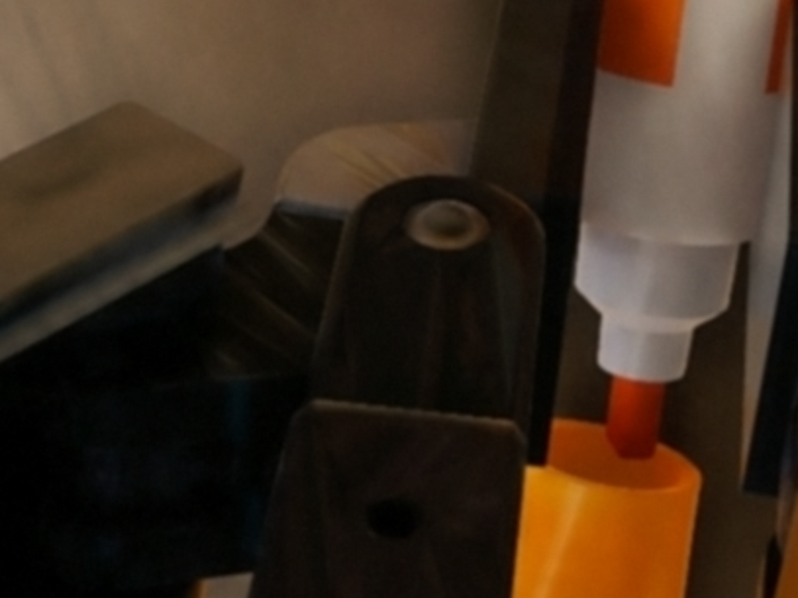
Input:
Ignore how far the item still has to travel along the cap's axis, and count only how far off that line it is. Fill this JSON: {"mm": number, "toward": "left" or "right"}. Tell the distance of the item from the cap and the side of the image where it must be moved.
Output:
{"mm": 2, "toward": "left"}
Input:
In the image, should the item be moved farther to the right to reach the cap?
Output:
No
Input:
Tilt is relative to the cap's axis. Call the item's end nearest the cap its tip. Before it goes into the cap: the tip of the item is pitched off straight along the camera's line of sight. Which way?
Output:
Away from the lens
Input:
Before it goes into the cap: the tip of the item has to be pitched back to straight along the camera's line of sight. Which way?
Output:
Toward the lens
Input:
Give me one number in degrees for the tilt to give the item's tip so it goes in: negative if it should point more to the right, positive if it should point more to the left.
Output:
+5°
